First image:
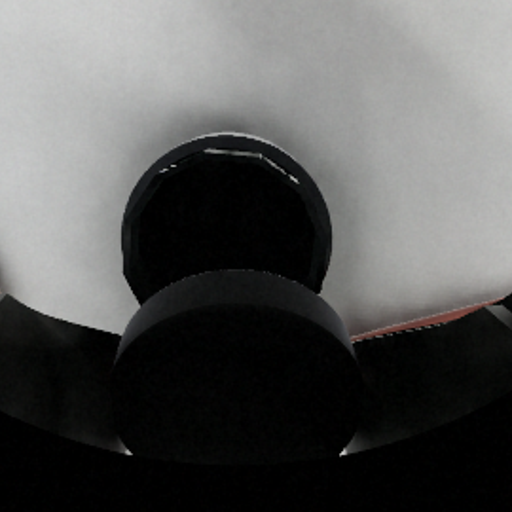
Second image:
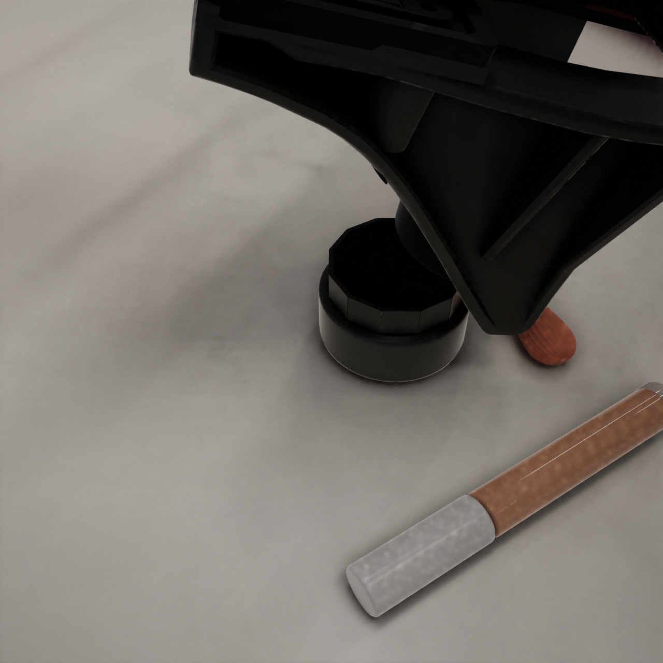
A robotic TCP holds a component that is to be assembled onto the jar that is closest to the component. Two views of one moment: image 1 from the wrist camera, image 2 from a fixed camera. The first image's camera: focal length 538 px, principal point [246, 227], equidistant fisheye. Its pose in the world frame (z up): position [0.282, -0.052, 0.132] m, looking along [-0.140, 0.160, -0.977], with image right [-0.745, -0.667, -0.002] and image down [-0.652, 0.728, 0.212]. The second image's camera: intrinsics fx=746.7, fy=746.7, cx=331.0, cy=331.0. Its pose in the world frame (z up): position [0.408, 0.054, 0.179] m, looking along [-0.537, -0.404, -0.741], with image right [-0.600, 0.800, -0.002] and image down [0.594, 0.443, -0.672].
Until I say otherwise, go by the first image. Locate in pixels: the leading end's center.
[235, 372]
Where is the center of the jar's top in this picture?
[223, 257]
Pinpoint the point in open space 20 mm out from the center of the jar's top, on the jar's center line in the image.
[218, 290]
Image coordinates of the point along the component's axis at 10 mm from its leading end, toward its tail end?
[236, 405]
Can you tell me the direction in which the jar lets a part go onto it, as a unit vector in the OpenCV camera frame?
[0.00, -0.21, 0.98]
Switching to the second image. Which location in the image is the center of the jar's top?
[397, 261]
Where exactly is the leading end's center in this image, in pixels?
[473, 237]
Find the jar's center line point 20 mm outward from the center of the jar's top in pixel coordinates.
[402, 207]
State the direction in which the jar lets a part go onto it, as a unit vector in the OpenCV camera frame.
[0.00, 0.67, 0.74]
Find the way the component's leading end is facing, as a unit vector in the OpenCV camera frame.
[-0.19, 0.69, 0.70]
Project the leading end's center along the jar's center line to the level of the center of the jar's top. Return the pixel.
[470, 251]
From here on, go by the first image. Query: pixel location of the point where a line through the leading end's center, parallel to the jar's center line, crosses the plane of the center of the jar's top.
[236, 359]
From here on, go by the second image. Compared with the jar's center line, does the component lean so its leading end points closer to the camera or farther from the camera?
closer
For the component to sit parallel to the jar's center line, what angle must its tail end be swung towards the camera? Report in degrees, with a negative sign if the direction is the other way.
+4
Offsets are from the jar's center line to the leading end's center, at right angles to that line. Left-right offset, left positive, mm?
-21.0 mm
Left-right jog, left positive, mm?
21.0 mm
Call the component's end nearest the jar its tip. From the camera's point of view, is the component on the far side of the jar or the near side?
The far side
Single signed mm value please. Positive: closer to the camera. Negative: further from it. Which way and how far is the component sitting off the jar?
-8.2
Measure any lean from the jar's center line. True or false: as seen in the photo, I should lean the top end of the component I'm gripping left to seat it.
True
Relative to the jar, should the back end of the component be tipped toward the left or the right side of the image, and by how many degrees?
Toward the left side, 10 degrees
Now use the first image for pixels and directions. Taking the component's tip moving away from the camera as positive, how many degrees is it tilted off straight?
-11°
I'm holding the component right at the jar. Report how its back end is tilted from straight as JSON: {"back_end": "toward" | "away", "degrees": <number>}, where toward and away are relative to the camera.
{"back_end": "away", "degrees": 11}
